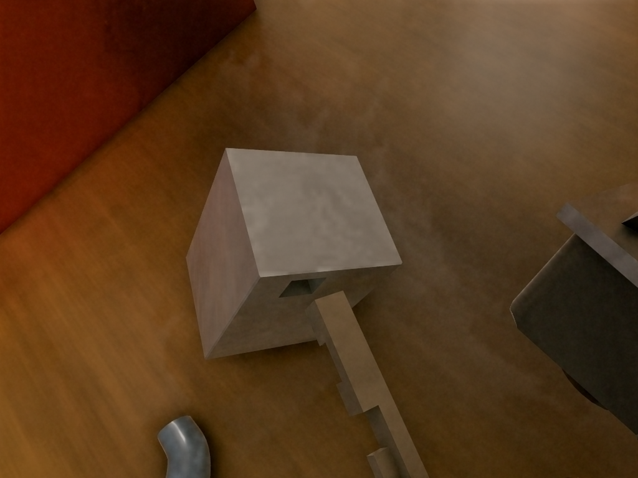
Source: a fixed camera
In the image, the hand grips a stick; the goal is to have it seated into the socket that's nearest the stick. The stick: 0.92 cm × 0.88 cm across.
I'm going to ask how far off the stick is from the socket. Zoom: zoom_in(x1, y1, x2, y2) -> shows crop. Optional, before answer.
zoom_in(220, 230, 410, 420)
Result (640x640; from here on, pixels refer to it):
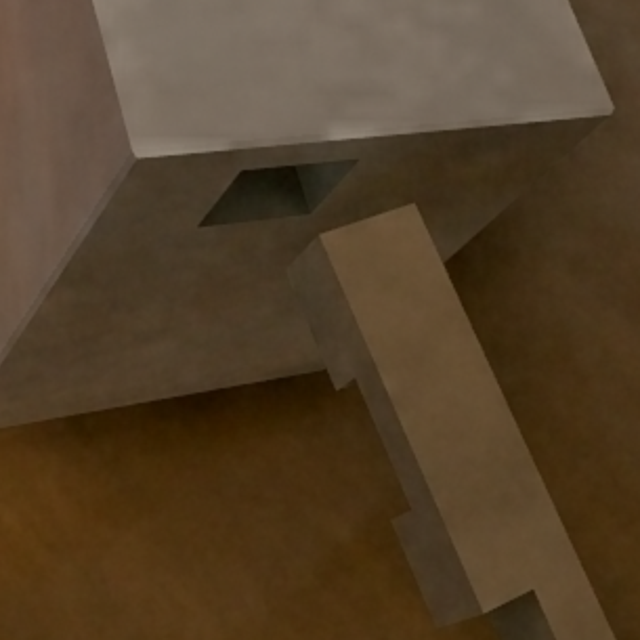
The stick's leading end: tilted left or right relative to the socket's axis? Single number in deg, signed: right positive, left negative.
-6
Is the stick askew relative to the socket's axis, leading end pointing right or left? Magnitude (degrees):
Left, 6°
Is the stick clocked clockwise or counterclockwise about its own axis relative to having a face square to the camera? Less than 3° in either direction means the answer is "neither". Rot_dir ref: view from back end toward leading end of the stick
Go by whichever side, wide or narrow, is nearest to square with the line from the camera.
Clockwise
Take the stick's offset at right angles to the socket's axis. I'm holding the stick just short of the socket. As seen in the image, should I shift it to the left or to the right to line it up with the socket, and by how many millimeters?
To the left, 4.6 mm
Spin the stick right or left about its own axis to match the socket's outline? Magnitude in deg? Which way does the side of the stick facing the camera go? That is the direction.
Right, 6°
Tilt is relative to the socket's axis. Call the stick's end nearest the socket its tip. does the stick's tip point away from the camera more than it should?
no
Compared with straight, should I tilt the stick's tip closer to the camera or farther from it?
Farther from the camera.
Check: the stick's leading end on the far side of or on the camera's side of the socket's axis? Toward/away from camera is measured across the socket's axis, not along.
Far side
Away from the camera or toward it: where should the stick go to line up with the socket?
Toward it
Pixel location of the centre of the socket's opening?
(277, 193)
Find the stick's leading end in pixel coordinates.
(349, 236)
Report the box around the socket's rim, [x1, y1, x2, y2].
[196, 158, 361, 227]
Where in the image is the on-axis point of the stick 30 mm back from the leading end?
(504, 588)
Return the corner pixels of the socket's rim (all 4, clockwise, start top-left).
(241, 170), (361, 158), (310, 214), (196, 227)
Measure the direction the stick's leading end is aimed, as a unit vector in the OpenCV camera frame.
[-0.40, -0.86, 0.31]
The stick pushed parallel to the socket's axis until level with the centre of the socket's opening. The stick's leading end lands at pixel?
(330, 181)
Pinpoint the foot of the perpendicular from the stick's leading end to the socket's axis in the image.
(295, 249)
